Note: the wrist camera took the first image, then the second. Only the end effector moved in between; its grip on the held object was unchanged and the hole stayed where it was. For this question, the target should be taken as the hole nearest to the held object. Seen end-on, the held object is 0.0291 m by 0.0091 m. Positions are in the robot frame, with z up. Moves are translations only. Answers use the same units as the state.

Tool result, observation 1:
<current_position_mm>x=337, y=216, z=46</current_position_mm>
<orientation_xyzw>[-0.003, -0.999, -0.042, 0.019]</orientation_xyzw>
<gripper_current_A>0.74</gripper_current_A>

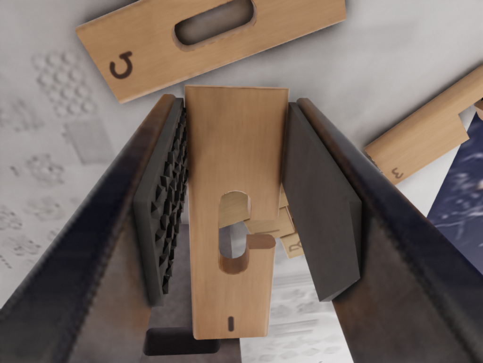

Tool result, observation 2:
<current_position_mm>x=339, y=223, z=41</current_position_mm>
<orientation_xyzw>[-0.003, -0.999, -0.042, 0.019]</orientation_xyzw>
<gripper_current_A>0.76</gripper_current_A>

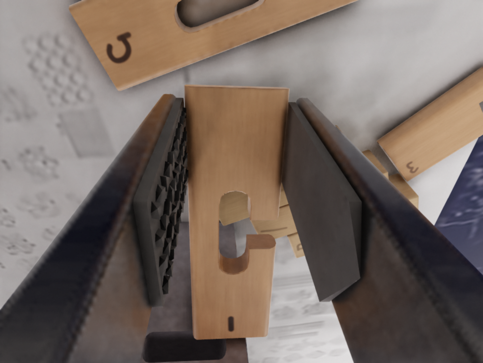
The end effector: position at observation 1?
x=337, y=216, z=46

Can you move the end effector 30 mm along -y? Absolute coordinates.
x=339, y=193, z=41
